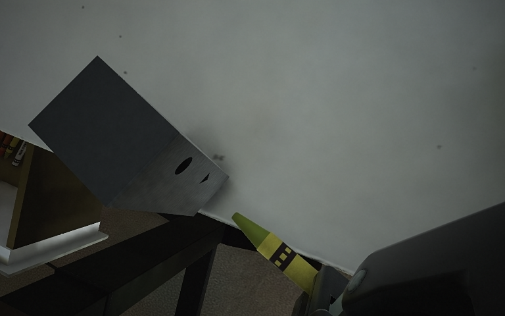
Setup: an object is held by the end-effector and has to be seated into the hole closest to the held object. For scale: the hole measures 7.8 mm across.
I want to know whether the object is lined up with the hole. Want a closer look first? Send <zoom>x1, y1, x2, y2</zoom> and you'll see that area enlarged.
<zoom>150, 120, 330, 300</zoom>
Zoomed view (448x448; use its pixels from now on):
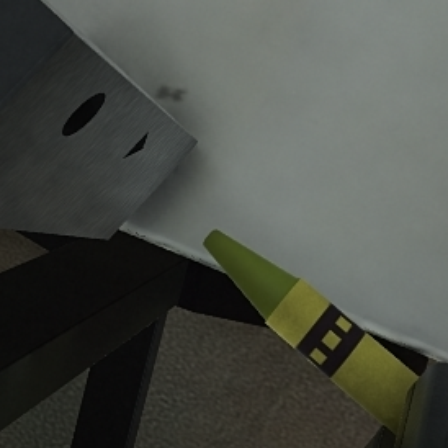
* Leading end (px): [208, 236]
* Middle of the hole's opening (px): [84, 114]
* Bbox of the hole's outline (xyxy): [62, 92, 105, 136]
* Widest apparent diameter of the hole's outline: 59 px
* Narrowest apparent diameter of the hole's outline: 18 px
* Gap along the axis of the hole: 22.4 mm
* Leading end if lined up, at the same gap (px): [203, 228]
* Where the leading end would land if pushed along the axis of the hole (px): [97, 129]
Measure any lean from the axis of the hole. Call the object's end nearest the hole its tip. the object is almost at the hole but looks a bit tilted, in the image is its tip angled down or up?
its tip is angled down.
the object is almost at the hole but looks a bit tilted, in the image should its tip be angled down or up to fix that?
its tip should be angled up.
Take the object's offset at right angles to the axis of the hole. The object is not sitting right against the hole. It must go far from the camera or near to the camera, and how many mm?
Near to the camera, by 9.3 mm.
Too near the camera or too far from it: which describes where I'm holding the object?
Too far from it.
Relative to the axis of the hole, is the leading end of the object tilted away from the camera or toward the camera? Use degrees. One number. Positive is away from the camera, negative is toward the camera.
+1
